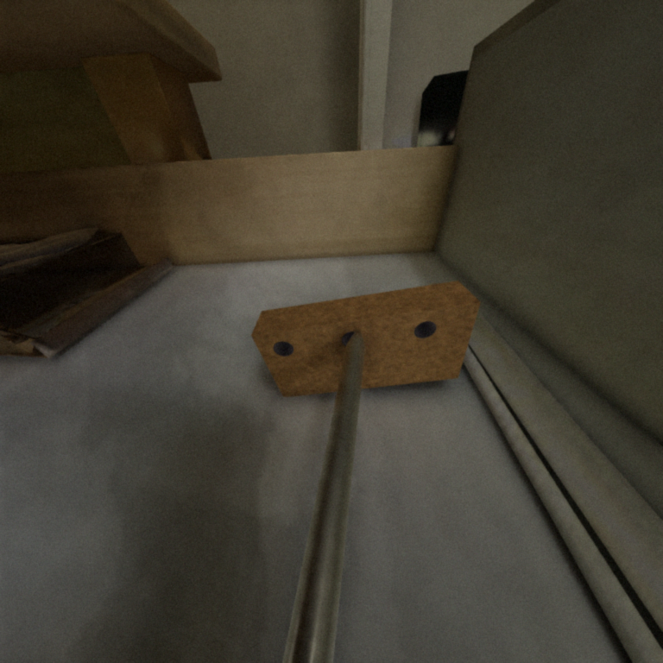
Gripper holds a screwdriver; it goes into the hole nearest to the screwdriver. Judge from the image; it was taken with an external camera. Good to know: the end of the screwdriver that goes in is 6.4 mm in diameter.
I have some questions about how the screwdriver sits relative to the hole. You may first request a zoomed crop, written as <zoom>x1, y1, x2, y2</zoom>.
<zoom>320, 300, 430, 410</zoom>
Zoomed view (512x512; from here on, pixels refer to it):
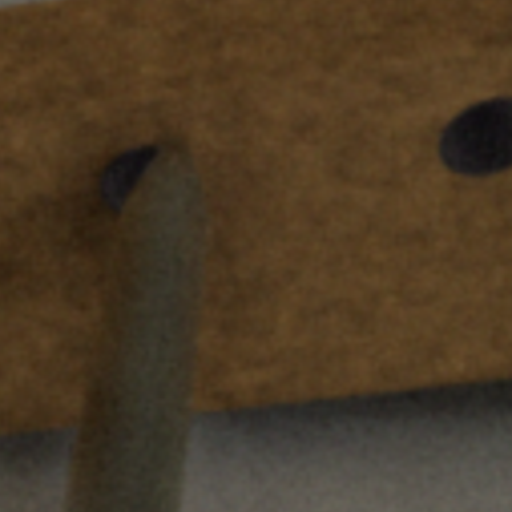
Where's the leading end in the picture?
(176, 146)
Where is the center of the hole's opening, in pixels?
(148, 184)
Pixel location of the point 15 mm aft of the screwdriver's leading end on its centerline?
(155, 289)
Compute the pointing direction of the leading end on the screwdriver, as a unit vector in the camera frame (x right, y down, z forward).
[0.18, -0.63, 0.75]
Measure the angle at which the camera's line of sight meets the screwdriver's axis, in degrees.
40
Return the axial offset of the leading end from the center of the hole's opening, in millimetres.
2
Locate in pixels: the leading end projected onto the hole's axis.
(150, 197)
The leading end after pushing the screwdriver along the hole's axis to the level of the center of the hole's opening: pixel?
(174, 134)
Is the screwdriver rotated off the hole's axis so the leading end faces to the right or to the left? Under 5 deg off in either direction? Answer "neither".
right
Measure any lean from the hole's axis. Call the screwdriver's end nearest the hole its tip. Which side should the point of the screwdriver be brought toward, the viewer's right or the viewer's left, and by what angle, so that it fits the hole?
The viewer's left, 11°
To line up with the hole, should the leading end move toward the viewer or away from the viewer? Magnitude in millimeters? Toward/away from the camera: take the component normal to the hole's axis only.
5 mm away
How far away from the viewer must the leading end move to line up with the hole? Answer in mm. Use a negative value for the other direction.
5
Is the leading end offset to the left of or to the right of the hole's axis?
right
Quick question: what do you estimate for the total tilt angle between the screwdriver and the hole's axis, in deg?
11
